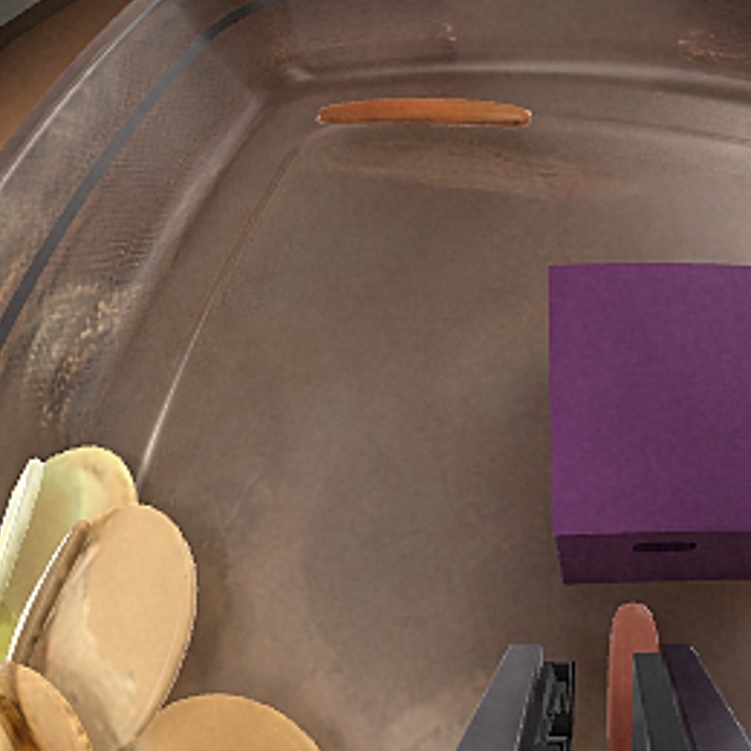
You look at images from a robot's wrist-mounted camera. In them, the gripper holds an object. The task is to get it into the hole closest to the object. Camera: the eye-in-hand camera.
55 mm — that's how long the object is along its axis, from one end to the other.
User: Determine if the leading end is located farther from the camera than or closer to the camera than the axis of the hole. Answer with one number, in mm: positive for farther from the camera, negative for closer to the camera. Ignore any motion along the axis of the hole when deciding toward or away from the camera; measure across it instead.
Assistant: -1.3

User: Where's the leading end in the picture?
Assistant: (632, 603)

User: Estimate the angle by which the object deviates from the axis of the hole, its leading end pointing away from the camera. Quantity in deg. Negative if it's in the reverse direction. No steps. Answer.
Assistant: -1

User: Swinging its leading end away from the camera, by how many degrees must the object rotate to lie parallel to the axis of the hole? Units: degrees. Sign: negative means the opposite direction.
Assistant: +1

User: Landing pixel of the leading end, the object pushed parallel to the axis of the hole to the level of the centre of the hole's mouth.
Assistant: (628, 545)

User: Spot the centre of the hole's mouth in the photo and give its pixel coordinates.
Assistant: (663, 547)

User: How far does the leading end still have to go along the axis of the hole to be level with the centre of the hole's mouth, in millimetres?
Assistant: 7.9 mm

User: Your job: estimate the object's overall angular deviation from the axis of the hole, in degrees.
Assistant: 1
